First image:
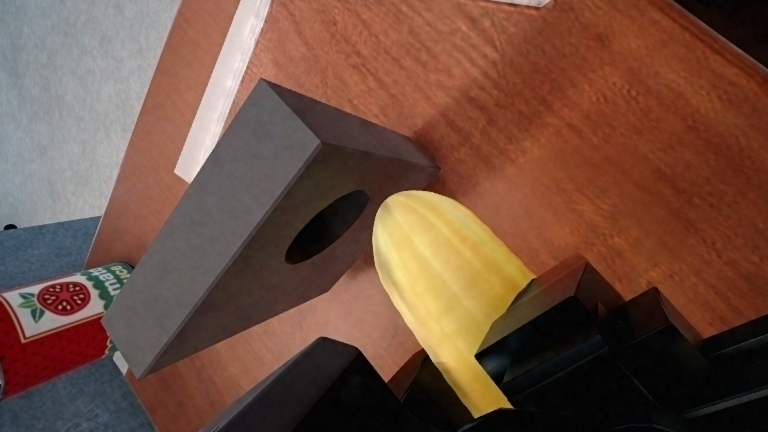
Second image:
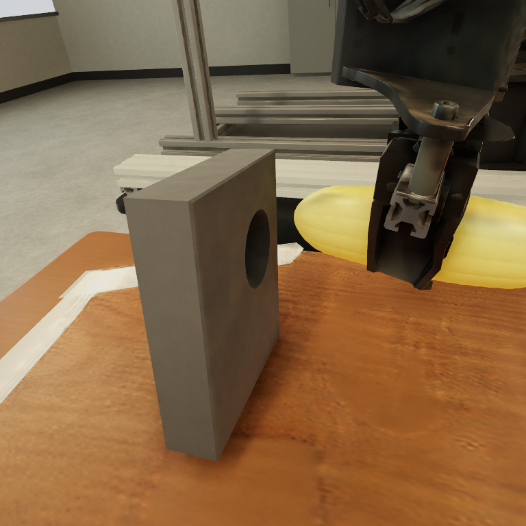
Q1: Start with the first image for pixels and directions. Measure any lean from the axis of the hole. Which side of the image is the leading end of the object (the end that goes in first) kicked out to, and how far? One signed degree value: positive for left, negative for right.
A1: -3°
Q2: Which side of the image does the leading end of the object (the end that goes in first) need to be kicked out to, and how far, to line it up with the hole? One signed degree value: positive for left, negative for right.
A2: 3°
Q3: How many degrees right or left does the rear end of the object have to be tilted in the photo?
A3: 3° right.
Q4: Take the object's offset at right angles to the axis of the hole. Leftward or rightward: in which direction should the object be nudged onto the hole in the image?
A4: Leftward
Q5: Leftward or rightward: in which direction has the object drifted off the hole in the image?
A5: Rightward
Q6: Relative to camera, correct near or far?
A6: Far
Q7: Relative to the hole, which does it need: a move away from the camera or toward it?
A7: away
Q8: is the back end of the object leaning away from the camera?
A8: yes
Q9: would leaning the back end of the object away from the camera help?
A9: no
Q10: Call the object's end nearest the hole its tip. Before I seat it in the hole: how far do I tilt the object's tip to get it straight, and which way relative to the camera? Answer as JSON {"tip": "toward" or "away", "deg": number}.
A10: {"tip": "away", "deg": 5}
